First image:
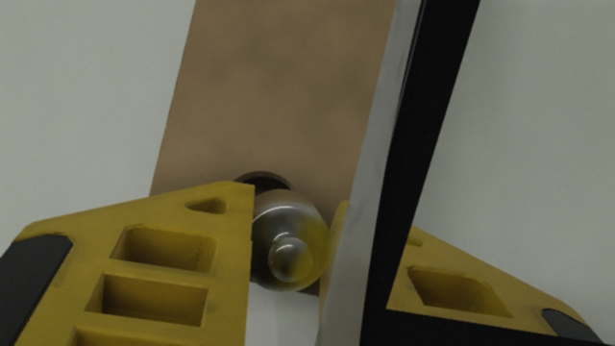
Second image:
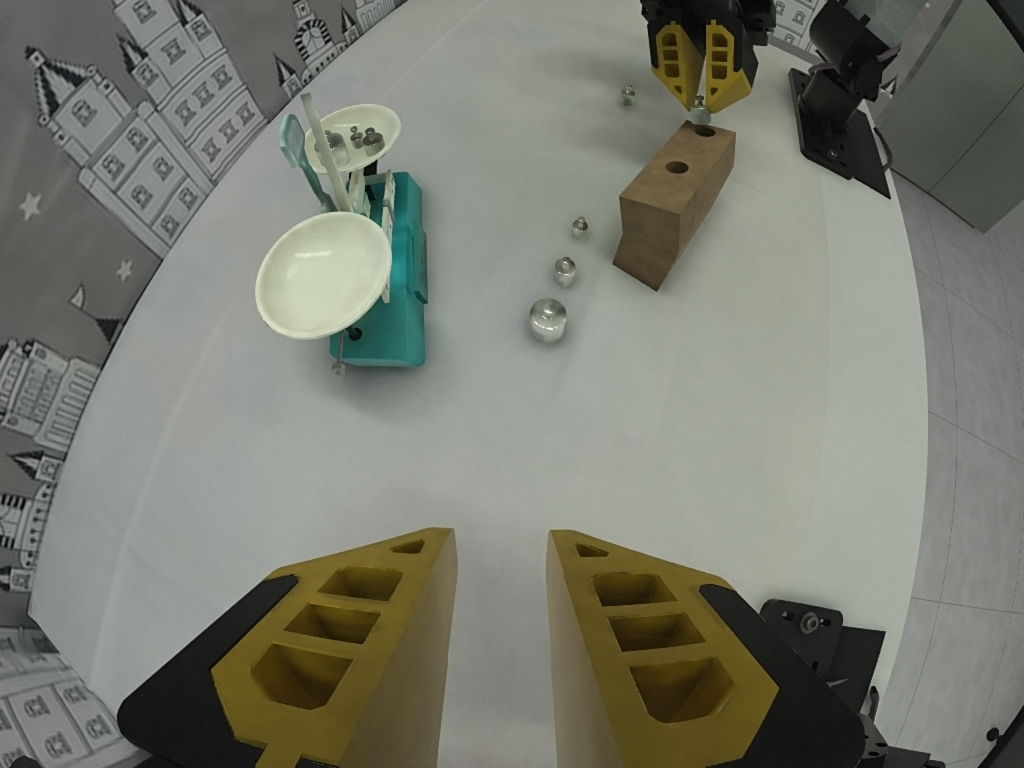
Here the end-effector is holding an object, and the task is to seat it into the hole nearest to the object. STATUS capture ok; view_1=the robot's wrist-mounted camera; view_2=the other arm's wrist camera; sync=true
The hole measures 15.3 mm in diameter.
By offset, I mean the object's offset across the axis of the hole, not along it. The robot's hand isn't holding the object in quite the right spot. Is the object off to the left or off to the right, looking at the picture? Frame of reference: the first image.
It's off to the right.

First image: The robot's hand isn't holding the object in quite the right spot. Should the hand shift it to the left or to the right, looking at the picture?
It should shift it to the left.

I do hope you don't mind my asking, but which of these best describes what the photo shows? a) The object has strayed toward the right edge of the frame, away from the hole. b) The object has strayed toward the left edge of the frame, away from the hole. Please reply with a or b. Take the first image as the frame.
a

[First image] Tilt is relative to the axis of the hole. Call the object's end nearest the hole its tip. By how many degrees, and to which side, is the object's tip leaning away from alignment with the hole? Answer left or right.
4.6 degrees, left

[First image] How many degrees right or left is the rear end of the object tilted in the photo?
4.6° right.

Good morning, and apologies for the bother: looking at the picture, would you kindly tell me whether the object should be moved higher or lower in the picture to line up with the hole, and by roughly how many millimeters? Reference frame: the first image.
Higher, by 3.0 mm

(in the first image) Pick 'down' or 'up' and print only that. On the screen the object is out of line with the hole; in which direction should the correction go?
up

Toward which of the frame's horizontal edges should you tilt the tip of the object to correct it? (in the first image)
Toward the bottom edge
